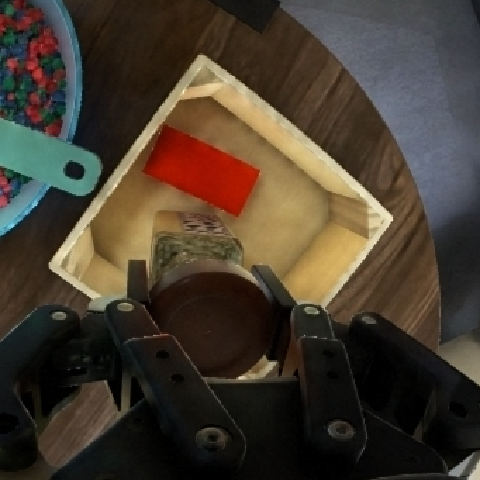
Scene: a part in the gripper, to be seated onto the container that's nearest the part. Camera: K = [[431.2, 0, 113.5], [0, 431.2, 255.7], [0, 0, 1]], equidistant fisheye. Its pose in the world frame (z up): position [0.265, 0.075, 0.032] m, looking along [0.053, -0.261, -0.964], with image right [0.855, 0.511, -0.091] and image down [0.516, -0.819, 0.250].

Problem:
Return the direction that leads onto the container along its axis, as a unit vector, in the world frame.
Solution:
[0.00, 0.00, -1.00]
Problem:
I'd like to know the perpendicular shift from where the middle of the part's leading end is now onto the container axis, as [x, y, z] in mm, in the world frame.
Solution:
[1.1, -1.7, 0.0]
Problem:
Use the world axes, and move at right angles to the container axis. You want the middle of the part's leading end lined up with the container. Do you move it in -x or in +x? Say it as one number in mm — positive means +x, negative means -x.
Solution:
+1.1
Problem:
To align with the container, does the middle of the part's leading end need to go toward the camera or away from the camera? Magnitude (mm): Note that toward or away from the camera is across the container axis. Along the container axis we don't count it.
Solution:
2.0 mm away
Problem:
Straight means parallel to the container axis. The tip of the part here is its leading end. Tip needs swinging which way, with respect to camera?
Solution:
Away from the camera.
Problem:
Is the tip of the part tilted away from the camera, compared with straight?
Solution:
No
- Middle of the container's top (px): [199, 302]
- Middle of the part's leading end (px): [205, 318]
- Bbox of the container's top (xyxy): [153, 258, 244, 343]
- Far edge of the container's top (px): [210, 342]
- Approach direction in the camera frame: [0.09, -0.25, 0.96]
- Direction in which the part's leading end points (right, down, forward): [0.06, -0.36, 0.93]
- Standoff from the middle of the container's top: 21.7 mm
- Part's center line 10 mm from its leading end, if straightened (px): [208, 330]
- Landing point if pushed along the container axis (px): [199, 297]
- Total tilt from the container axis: 7 degrees
